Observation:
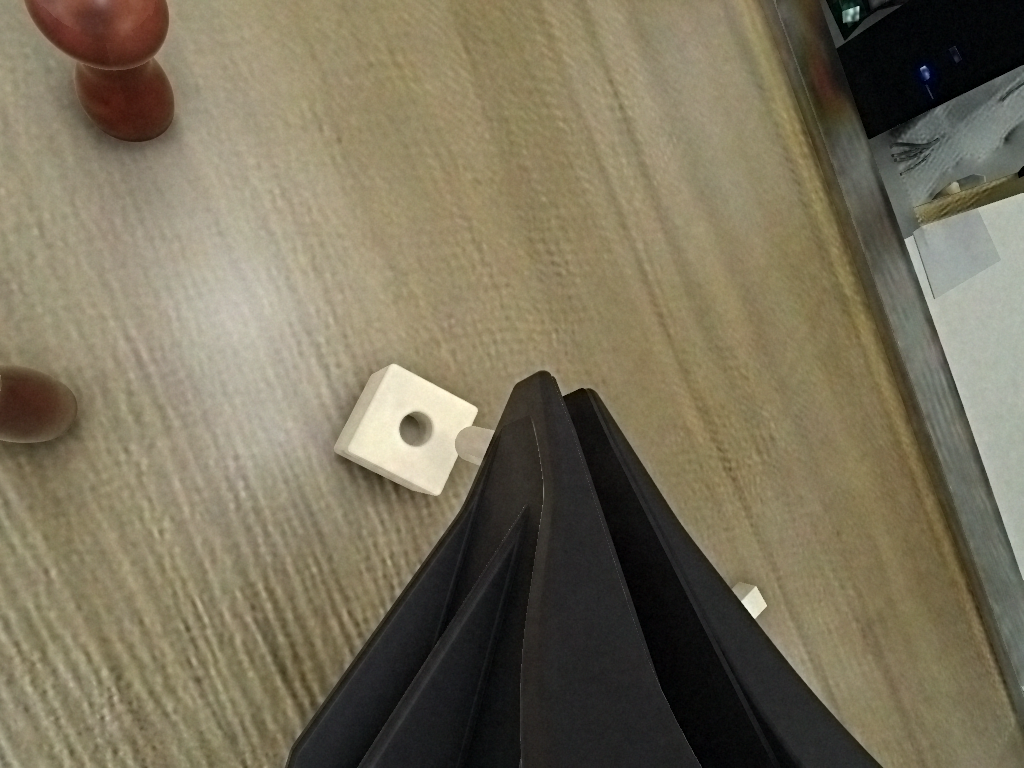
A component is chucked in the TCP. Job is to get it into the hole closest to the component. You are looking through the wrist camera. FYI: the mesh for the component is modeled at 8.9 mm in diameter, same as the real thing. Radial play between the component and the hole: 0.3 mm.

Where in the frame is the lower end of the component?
[471, 443]
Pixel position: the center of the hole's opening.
[416, 429]
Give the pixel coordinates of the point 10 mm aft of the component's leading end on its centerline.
[484, 447]
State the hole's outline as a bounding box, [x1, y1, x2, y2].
[399, 411, 434, 446]
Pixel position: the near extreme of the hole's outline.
[399, 430]
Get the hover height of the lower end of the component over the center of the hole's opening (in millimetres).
27
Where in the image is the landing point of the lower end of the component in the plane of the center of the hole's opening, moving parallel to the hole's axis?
[439, 444]
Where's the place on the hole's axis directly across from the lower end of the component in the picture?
[446, 425]
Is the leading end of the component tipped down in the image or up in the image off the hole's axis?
up
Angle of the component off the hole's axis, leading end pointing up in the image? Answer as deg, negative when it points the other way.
6
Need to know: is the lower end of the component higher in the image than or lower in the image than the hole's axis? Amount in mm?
5 mm lower
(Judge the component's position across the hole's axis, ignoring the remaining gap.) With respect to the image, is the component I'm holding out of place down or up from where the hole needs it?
down
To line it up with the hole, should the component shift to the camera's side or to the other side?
the camera's side
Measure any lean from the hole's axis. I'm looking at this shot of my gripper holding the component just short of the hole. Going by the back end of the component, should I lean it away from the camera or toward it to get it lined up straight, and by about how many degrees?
Away from the camera, 3°
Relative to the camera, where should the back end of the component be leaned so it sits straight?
Away from the camera
